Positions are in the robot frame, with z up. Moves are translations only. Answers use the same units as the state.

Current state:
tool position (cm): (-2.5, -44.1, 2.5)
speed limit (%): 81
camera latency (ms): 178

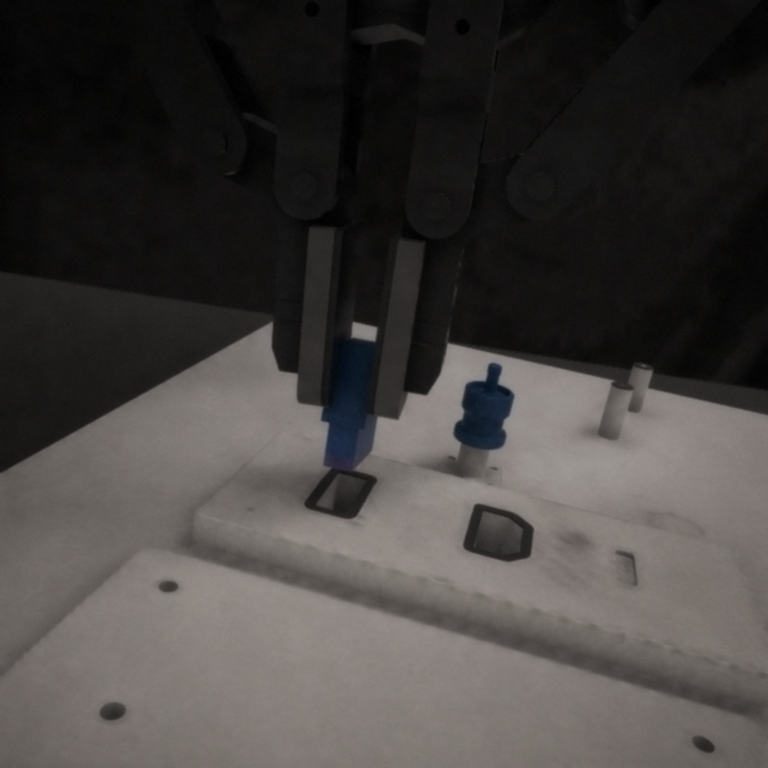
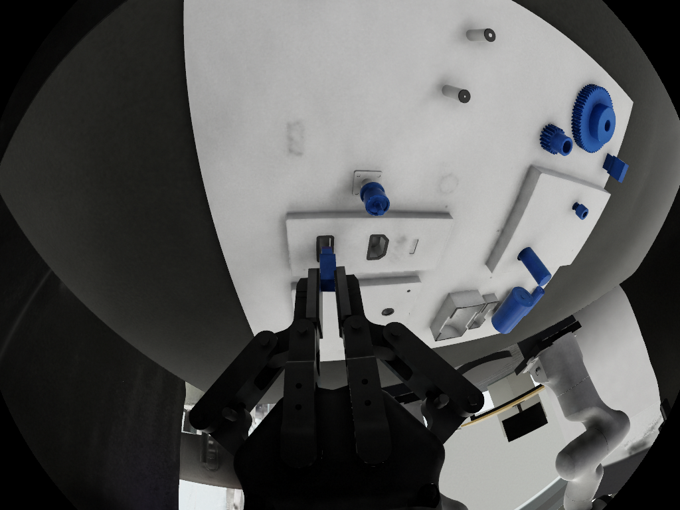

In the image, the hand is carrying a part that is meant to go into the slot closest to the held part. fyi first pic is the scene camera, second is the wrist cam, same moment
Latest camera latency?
178 ms
